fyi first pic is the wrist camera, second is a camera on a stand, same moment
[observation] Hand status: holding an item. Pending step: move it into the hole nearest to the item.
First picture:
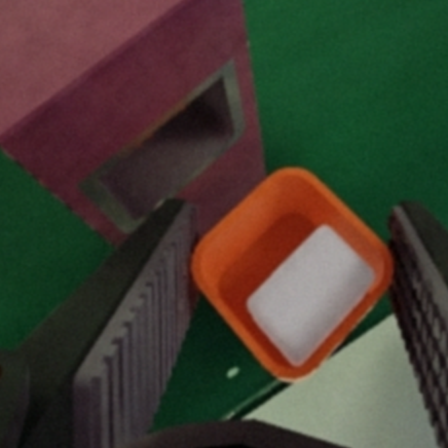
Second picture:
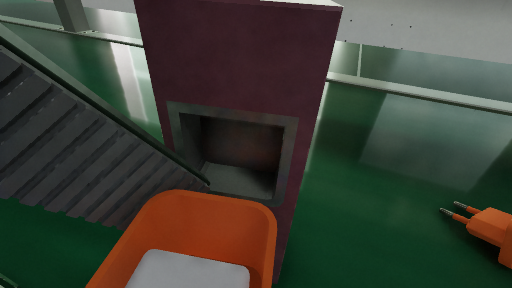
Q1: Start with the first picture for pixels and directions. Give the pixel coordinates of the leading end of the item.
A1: (243, 224)
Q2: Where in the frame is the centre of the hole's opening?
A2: (176, 154)
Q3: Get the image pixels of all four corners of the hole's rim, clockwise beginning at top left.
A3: (96, 179), (222, 75), (236, 135), (135, 223)
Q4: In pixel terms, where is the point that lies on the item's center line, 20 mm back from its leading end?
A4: (303, 290)
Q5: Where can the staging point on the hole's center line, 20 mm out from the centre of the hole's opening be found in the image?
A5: (232, 215)
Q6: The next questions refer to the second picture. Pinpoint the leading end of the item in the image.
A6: (219, 231)
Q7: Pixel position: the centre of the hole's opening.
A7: (231, 160)
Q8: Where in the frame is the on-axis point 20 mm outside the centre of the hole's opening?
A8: (212, 205)
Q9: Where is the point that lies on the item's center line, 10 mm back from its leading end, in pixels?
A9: (208, 264)
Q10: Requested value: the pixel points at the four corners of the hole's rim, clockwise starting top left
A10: (178, 112), (285, 126), (274, 200), (190, 186)
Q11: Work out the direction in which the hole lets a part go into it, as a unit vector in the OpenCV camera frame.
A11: [0.16, -0.56, 0.81]
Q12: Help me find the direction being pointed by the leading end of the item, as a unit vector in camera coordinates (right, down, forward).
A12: [0.16, -0.57, 0.81]
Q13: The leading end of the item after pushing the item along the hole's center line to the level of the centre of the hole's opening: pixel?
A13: (235, 183)
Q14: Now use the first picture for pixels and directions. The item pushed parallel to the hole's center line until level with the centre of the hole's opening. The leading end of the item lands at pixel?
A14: (189, 165)
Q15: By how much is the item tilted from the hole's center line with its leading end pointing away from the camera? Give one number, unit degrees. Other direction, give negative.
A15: 0
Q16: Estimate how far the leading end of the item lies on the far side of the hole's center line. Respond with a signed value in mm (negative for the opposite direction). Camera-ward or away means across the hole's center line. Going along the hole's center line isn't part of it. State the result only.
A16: 11.0
